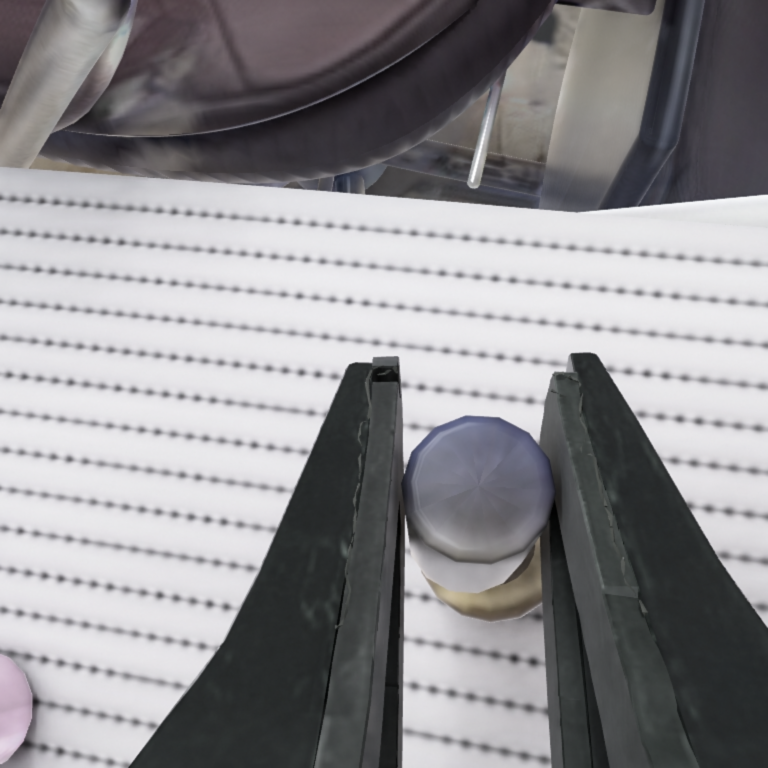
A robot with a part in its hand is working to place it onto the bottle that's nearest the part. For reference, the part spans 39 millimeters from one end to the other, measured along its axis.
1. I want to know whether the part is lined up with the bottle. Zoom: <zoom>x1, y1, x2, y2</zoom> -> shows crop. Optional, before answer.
<zoom>350, 390, 570, 610</zoom>
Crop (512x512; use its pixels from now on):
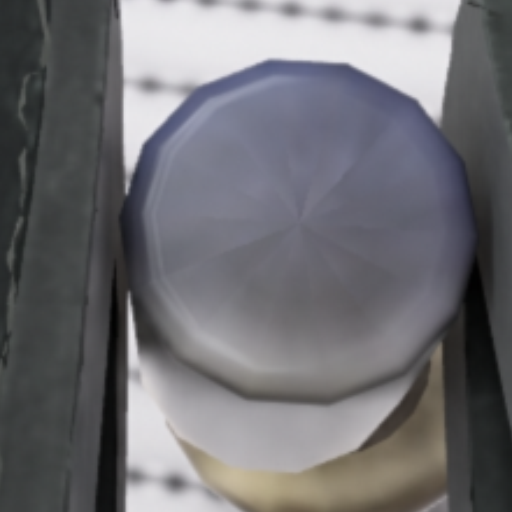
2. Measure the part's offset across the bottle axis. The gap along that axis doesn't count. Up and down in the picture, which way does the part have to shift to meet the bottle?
Down
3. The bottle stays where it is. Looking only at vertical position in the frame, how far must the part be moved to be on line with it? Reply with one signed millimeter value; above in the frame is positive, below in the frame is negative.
-1 mm
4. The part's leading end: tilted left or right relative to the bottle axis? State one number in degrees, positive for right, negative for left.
-5
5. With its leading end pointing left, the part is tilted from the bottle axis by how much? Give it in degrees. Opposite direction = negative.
5
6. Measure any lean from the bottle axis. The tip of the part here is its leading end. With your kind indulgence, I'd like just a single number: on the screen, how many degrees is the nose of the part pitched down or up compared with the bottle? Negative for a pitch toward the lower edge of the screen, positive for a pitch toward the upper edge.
-4°
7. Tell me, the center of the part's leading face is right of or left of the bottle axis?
Left
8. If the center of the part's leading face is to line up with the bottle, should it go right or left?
Right
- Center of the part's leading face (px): (273, 334)
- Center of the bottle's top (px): (327, 349)
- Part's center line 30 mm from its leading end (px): (291, 256)
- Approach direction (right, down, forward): [0.15, 0.20, 0.97]
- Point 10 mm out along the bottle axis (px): (322, 344)
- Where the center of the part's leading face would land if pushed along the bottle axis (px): (275, 335)
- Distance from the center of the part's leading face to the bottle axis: 3 mm
